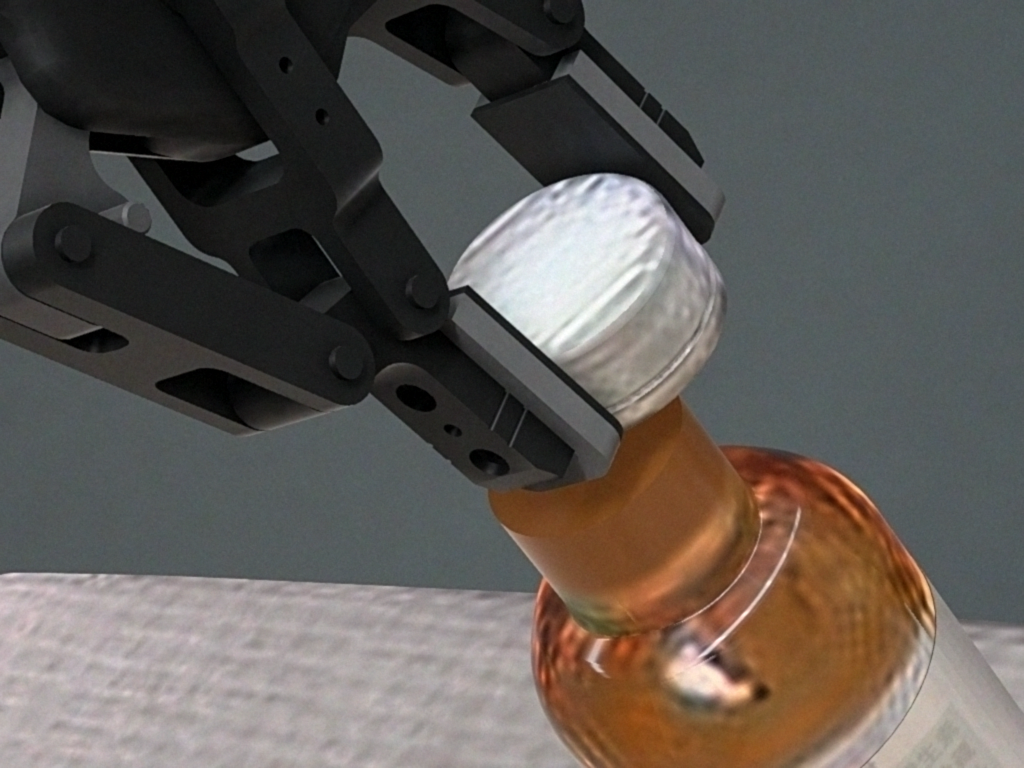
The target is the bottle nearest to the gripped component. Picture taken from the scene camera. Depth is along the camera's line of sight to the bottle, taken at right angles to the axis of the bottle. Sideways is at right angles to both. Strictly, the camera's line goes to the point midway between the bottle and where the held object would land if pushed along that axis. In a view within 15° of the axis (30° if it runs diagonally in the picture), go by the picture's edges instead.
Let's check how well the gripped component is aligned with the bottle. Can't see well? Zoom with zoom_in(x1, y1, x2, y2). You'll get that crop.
zoom_in(390, 150, 860, 620)
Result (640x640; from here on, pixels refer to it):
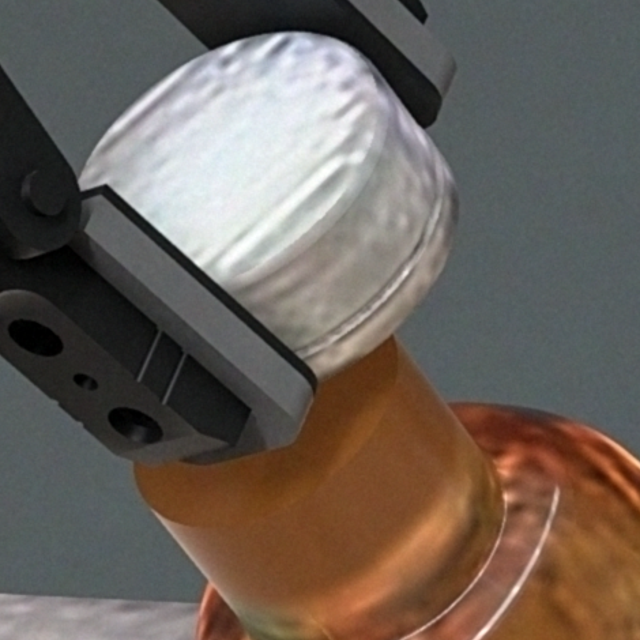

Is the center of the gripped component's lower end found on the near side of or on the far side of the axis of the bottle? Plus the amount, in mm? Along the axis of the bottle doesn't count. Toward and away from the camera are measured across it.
far side, 6.8 mm

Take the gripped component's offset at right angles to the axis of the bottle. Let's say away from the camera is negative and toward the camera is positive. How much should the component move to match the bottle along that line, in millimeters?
+6.8 mm

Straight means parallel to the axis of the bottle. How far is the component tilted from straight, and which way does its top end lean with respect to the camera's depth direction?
2 degrees, top end toward the camera

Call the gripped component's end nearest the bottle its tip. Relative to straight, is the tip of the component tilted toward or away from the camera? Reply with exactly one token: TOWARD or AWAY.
AWAY
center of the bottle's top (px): (264, 409)
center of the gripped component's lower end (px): (298, 264)
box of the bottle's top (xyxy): [133, 294, 398, 528]
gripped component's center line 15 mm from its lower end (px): (237, 178)
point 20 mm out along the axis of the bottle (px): (179, 295)
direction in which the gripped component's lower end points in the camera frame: [0.46, 0.63, 0.62]
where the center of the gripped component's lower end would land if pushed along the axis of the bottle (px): (333, 314)
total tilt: 2°
